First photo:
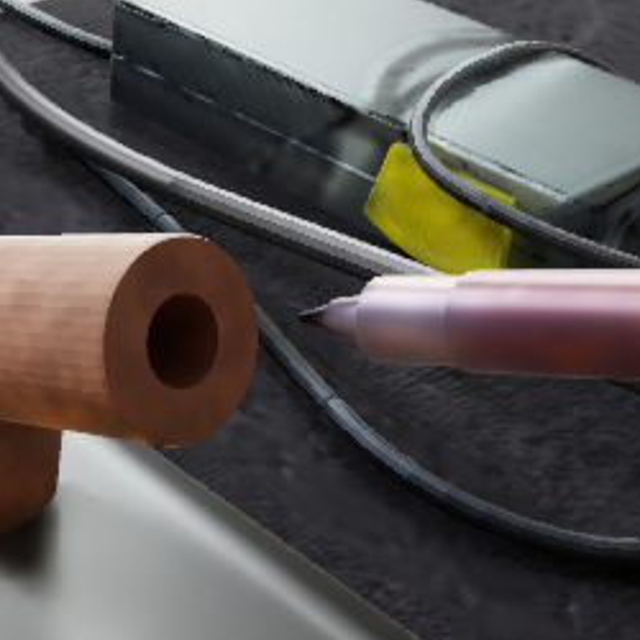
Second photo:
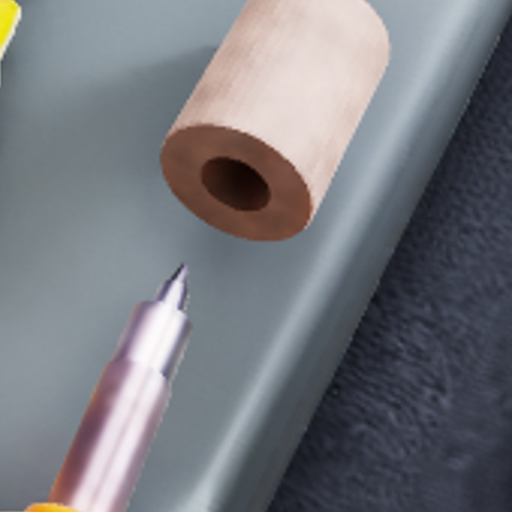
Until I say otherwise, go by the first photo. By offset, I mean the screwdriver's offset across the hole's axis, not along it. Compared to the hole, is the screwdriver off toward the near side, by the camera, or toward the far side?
Toward the near side, 2 mm.
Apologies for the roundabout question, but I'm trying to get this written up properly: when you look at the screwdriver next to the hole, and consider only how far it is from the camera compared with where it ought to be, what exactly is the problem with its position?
It's too close to the camera
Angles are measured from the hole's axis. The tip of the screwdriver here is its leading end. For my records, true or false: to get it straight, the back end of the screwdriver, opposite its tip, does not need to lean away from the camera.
True
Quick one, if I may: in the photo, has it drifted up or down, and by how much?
Up, 3 mm
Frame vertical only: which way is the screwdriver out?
Toward the top
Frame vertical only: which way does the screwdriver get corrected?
Toward the bottom
